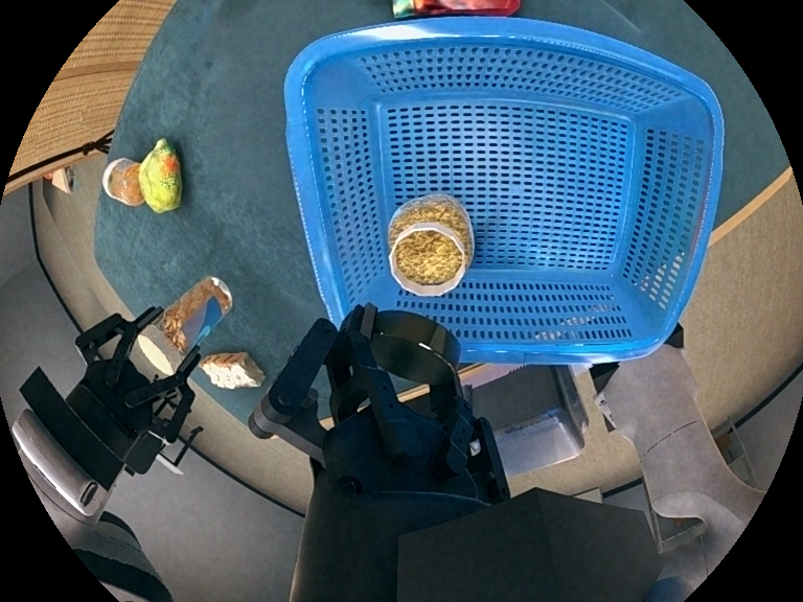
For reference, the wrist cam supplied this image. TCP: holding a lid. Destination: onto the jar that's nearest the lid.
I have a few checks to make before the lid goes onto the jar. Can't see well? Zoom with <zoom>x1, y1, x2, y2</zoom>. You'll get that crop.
<zoom>280, 150, 550, 420</zoom>
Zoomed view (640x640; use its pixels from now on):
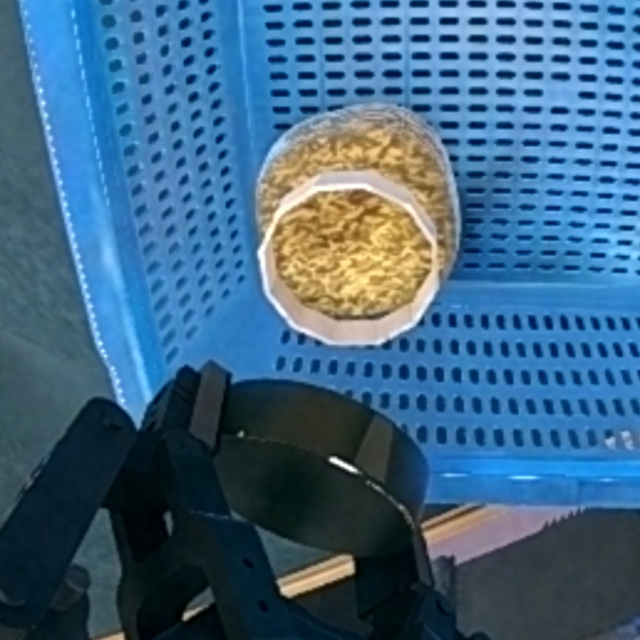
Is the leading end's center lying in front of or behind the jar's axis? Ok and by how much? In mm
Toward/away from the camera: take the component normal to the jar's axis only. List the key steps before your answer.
Leading end at (319, 448), jar at (348, 269)
Gap along the axis ≈ 50.9 mm
Pushed straight on, it lands at (338, 350)
Its miss has a component of 81.4 px away from the viewer
Scale that way ≈ 2.68 px/mm
Offset = 81.4 / 2.68 = 30.4 mm
Answer: 30.4 mm behind
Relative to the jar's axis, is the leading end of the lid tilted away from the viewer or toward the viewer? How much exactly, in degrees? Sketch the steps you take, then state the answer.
If it were straight, the lid would be seen about 41° from end-on
It's seen about 63° from end-on
Its back end leans 63 - 41 = 22° away from the viewer, so its leading end points toward the viewer
Answer: 22° toward
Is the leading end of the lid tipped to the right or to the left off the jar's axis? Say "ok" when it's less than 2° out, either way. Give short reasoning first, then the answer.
Leading end at (319, 448)
10 mm back along its center line: (307, 479)
If it were straight, that would be at (314, 473)
The difference has a component of 6.0 px to the left
At about 3.74 px/mm, that's 6.0 / 3.74 = 1.6 mm
Its back end leans asin(1.6 / 10) = 9° that way, so its leading end points to the right
Answer: right
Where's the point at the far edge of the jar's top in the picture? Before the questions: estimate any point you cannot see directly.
(334, 345)
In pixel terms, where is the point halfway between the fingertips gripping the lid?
(297, 457)
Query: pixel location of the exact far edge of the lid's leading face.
(315, 495)
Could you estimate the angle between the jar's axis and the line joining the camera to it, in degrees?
26
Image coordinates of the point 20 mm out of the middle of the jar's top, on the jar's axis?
(342, 299)
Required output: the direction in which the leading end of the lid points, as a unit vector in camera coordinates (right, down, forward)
[0.35, -0.76, 0.54]
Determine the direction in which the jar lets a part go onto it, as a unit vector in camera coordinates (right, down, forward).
[0.16, -0.54, 0.83]
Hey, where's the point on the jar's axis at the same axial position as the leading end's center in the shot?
(331, 357)
